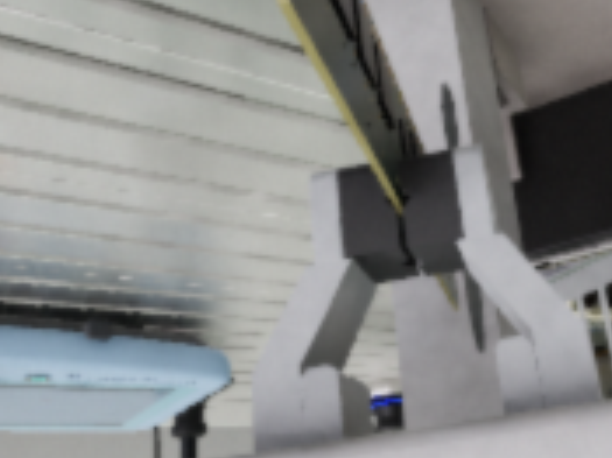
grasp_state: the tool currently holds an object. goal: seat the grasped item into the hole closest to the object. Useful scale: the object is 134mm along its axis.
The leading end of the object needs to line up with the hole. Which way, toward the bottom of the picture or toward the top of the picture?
down

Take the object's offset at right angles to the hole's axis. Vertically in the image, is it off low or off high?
High

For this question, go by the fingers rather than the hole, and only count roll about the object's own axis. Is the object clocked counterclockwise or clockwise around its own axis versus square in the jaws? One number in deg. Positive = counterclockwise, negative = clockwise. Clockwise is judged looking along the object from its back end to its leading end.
0

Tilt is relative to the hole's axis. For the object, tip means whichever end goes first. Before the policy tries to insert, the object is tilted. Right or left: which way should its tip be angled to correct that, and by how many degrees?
Right, 16 degrees

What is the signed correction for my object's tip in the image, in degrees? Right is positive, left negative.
16°

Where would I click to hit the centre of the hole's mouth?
(473, 292)

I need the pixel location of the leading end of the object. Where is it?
(450, 256)

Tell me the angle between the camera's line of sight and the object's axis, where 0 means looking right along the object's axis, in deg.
19

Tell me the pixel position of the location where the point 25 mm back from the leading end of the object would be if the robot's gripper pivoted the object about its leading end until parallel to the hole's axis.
(407, 226)

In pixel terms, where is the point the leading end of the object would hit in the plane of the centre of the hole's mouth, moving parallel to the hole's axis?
(461, 264)
